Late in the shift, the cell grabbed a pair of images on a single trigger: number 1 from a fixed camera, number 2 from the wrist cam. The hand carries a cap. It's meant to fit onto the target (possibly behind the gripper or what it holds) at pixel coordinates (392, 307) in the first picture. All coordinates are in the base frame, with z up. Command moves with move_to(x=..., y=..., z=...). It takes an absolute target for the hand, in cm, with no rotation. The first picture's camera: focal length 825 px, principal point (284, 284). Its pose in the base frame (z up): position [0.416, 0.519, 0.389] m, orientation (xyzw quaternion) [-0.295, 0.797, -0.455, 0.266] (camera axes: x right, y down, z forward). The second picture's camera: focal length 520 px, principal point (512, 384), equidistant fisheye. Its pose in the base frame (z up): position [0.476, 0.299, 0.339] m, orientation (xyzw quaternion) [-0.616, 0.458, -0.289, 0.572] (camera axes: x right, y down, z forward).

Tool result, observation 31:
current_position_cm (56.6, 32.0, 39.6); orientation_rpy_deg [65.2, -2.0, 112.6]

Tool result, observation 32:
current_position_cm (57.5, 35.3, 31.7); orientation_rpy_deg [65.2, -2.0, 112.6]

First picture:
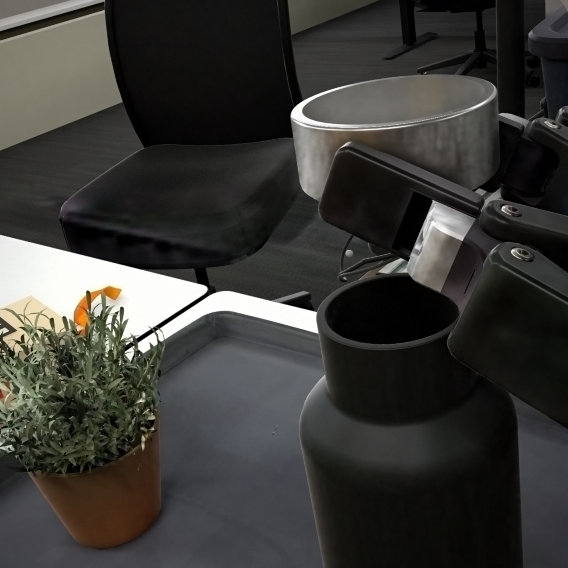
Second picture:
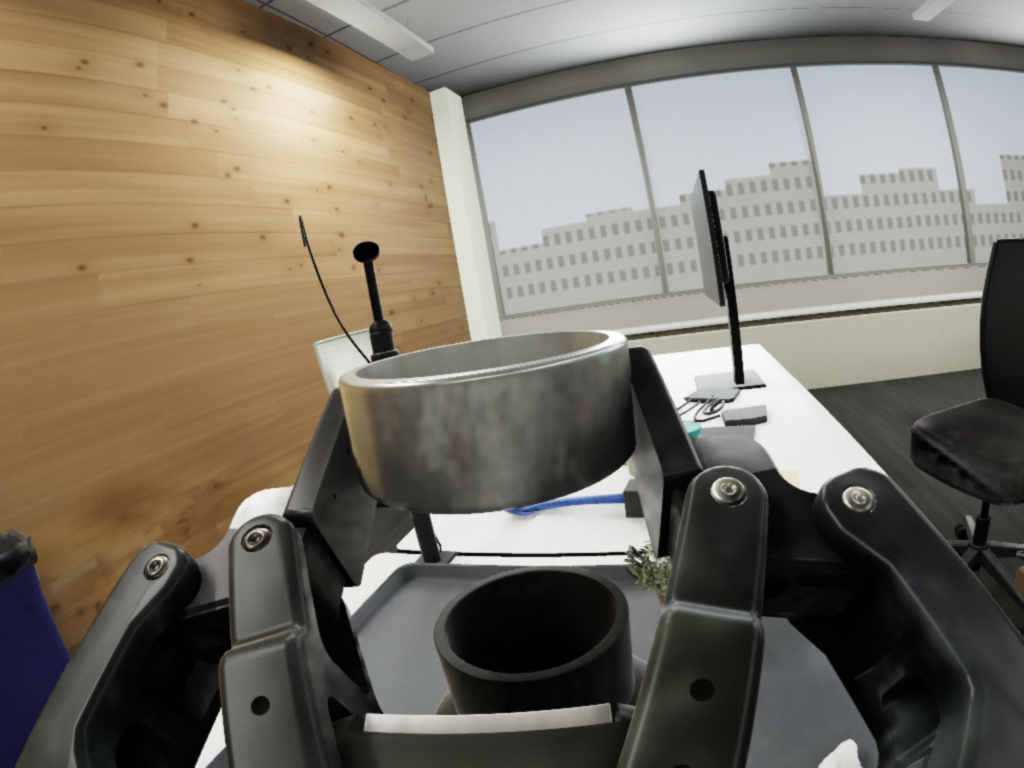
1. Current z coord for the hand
31.7 cm

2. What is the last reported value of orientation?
[65.2, -2.0, 112.6]

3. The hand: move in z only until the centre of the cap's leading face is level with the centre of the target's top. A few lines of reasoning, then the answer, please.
Now at (57.5, 35.3, 31.7)
Move by (0.0, 0.0, -4.4)
x: 57.5 + 0.0 = 57.5
y: 35.3 + 0.0 = 35.3
z: 31.7 - 4.4 = 27.3
So: move_to(x=57.5, y=35.3, z=27.3)
